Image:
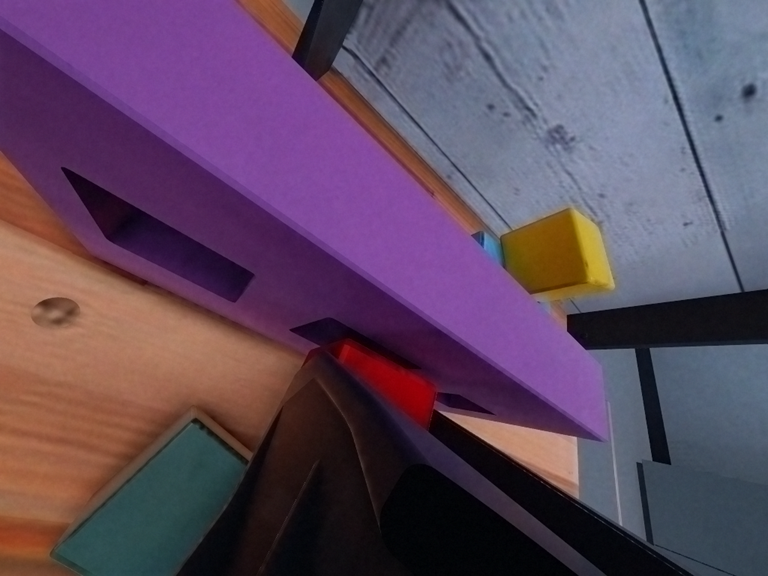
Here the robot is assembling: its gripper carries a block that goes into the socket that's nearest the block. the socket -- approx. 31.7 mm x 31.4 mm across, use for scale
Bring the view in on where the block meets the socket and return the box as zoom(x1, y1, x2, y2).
zoom(240, 120, 610, 490)
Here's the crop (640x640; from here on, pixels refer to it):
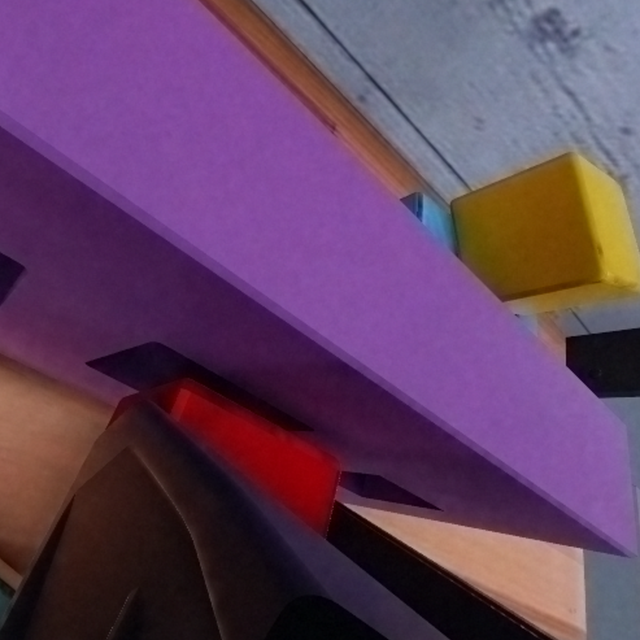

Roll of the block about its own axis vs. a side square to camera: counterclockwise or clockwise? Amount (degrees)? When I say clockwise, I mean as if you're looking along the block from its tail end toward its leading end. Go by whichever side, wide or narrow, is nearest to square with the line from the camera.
25.6° clockwise
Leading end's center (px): (224, 424)

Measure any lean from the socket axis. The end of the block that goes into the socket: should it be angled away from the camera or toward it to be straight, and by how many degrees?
Toward the camera, 1.5°

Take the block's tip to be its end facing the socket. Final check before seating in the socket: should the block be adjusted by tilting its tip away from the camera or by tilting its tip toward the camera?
It should be adjusted by tilting its tip 1.5° toward the camera.

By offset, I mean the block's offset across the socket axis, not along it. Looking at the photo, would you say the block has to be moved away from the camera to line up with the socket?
Yes
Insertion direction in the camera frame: [0.31, -0.83, 0.47]
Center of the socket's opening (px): (191, 394)

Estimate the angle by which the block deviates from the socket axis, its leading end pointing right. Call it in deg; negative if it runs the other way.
1.3
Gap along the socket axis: 3.1 mm

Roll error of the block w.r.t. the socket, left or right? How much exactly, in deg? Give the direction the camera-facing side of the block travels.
5.6° left

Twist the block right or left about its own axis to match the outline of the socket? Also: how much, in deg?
5.6° right
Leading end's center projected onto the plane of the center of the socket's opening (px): (230, 406)
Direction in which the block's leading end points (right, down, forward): [0.32, -0.81, 0.49]

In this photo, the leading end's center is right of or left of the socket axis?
Right
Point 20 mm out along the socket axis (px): (144, 517)
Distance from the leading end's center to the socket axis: 7.1 mm
